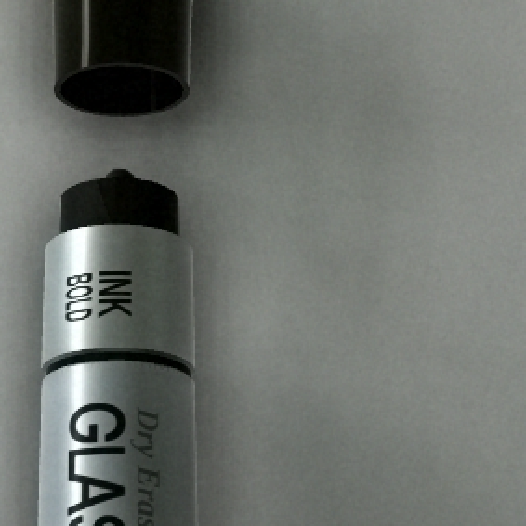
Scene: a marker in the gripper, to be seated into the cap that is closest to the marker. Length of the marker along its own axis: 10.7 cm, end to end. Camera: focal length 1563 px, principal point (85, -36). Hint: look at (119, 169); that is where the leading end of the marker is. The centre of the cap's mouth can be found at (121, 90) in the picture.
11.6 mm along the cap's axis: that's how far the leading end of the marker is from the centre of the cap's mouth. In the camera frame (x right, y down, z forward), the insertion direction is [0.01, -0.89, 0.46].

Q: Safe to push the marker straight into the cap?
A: No. Swing the marker's tail end 3 degrees further from the camera, pivoting on its leading end. Shift the marker 4.8 mm further from the camera. Then push it straight in.

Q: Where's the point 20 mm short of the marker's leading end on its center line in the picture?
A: (119, 343)

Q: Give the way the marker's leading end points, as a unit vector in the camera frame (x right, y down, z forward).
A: [0.01, -0.86, 0.52]

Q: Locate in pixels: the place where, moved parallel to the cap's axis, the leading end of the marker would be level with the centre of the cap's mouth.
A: (120, 74)

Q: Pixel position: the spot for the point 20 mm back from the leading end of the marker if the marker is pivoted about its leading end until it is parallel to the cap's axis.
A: (118, 346)
